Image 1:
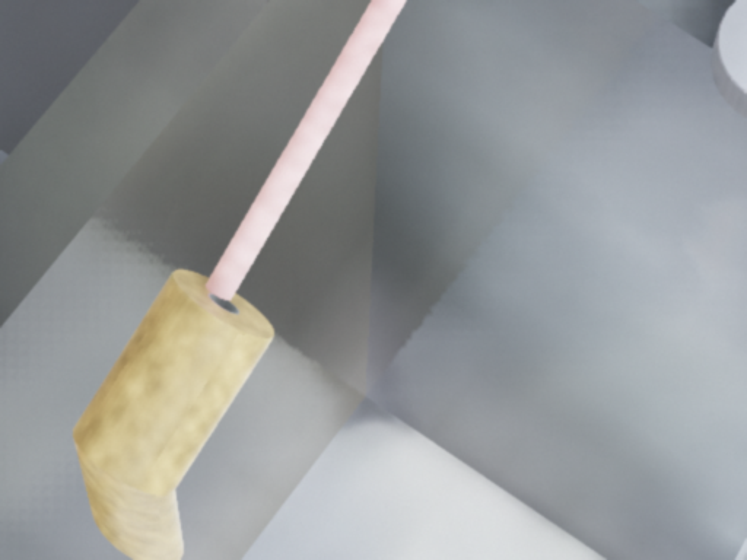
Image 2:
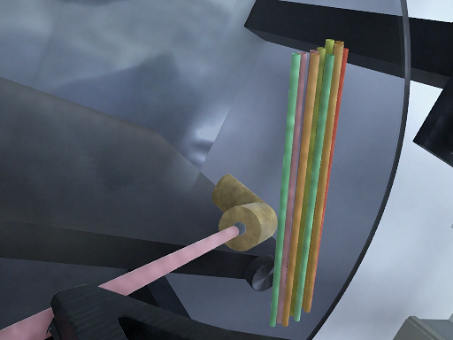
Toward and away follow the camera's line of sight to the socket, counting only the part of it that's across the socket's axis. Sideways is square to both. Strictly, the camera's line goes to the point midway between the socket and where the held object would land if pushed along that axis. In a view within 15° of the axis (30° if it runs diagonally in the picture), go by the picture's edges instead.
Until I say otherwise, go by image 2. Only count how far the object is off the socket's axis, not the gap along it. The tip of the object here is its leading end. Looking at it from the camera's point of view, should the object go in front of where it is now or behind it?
front
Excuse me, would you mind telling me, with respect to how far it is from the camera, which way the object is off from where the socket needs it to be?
Too far from the camera
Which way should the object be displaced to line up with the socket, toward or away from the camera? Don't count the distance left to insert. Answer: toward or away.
toward
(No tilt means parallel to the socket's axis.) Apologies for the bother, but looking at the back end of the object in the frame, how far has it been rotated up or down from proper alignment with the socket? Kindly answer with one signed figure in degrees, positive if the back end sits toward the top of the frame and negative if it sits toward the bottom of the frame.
-2°
